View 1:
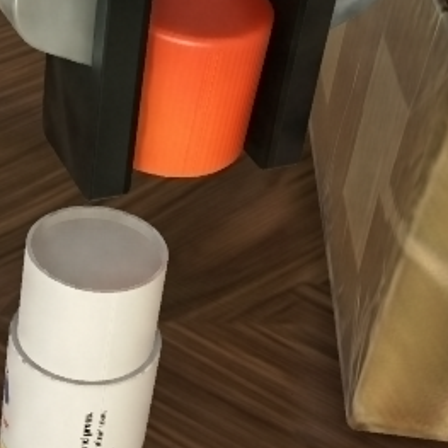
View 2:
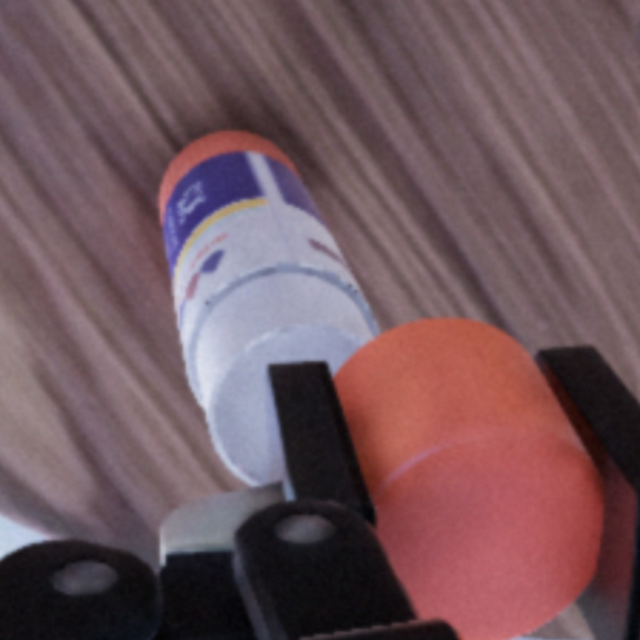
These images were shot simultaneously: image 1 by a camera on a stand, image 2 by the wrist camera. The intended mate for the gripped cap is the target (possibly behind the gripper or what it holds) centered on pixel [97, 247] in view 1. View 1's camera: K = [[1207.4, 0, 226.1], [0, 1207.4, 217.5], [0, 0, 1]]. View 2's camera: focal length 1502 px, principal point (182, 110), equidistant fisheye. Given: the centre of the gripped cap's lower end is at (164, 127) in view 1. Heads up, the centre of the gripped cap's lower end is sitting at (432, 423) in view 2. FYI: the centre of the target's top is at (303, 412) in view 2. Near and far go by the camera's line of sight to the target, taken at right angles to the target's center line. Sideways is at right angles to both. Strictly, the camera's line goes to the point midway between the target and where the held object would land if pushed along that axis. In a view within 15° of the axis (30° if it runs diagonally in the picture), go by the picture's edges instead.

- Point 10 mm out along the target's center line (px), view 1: (104, 198)
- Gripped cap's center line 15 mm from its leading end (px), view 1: (179, 51)
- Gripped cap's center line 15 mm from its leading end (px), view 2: (461, 492)
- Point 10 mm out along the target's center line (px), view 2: (315, 446)
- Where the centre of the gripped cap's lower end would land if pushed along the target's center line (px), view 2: (400, 363)
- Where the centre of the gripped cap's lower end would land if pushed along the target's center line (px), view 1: (149, 217)
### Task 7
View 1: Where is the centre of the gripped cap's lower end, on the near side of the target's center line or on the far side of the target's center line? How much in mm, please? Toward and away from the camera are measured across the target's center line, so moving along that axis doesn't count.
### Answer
11 mm to the far side
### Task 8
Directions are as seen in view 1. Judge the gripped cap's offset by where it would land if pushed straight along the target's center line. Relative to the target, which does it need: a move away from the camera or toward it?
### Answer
toward
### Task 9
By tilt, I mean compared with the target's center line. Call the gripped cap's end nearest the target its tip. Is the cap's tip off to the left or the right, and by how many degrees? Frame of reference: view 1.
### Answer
The left, 2°
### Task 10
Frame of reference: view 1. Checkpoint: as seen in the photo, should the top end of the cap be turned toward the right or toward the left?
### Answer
left
